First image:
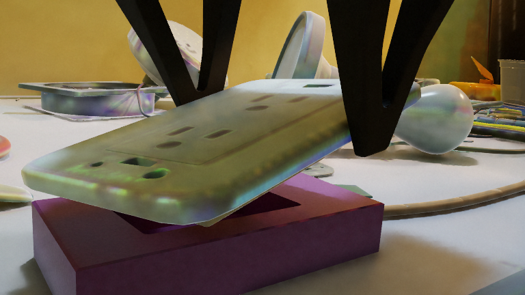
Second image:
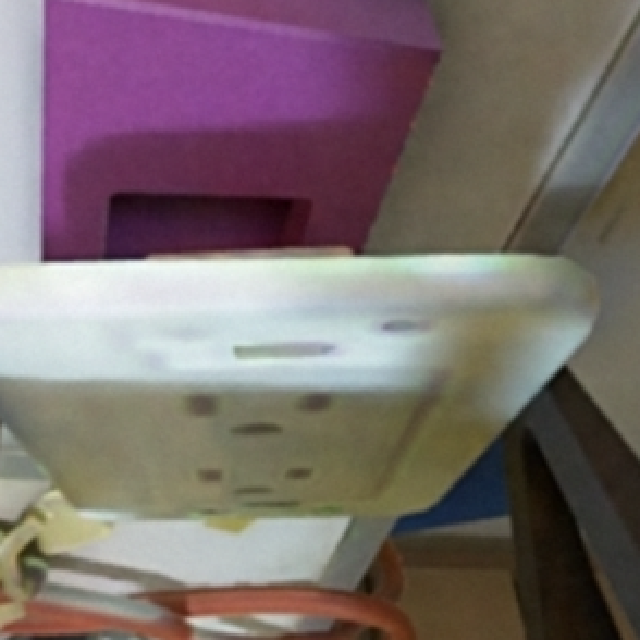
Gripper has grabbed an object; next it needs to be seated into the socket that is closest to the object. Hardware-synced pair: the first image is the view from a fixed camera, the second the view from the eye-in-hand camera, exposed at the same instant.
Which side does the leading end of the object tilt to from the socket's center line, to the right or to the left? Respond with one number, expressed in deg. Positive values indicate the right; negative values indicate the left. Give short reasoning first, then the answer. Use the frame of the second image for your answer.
Leading end at (249, 326)
20 mm back along its center line: (245, 431)
If it were straight, that would be at (253, 419)
The difference has a component of 6.7 px to the left
At about 5.87 px/mm, that's 6.7 / 5.87 = 1.1 mm
Its back end leans asin(1.1 / 20) = 3° that way, so its leading end points to the right
Answer: +3

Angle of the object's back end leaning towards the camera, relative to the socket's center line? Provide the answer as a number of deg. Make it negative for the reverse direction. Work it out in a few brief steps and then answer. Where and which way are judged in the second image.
Leading end at (249, 326)
20 mm back along its center line: (245, 431)
If it were straight, that would be at (253, 419)
The difference has a component of 15.8 px further from the camera
At about 3.2 px/mm, that's 15.8 / 3.2 = 4.9 mm
Its back end leans asin(4.9 / 20) = 14° that way, so its leading end points nearer to the camera
Answer: -14

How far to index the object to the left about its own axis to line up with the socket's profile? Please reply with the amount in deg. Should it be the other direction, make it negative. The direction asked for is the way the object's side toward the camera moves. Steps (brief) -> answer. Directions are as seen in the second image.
Across its leading end, its midline runs from (159, 324) to (339, 327)
Matched to the socket, that would run from (158, 317) to (336, 334)
So it's rolled about 11° to the left
Answer: -11

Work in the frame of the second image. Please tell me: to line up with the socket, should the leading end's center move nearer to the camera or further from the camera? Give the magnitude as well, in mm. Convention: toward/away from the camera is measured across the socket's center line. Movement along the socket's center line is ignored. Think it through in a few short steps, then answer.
The second image: leading end at (249, 326), socket at (188, 309)
The first image: leading end at (239, 182), socket at (204, 203)
Let g be the gap along the axis, d the offset away from the second image's camera, and s the offset to the right in the second image
s ≈ 11.5 mm
In the second image it looks 3.0 mm out along the axis: 0.77 g + 0.64 d - 0.03 s = 3.0
In the first image it looks 7.5 mm out along the axis: 0.94 g - 0.2 d - 0.26 s = 7.5
Solving: g = 9.8 mm, d = -6.5 mm
Answer: further, 6.5 mm

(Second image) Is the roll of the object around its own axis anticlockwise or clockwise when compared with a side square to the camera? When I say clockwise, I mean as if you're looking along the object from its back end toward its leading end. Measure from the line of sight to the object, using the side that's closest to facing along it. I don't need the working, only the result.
anticlockwise

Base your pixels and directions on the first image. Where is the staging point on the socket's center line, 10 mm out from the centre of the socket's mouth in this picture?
(205, 176)

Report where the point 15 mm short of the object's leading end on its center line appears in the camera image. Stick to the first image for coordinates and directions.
(231, 143)

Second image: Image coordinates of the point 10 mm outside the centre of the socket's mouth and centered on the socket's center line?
(187, 349)

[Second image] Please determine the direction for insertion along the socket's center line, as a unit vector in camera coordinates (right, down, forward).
[-0.08, -0.72, 0.69]

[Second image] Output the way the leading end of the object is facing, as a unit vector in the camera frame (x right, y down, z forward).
[0.00, -0.87, 0.49]

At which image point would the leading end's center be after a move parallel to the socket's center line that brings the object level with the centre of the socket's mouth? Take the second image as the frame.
(247, 287)

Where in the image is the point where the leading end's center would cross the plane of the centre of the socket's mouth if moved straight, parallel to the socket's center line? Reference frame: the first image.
(237, 208)

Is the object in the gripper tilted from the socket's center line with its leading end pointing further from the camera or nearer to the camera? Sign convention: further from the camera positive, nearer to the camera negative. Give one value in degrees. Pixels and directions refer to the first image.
+7

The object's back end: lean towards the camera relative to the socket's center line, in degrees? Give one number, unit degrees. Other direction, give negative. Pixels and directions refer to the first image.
+7

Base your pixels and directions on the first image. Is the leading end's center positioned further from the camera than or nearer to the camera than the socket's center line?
nearer

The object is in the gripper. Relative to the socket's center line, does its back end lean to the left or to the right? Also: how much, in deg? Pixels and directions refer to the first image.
left, 13°
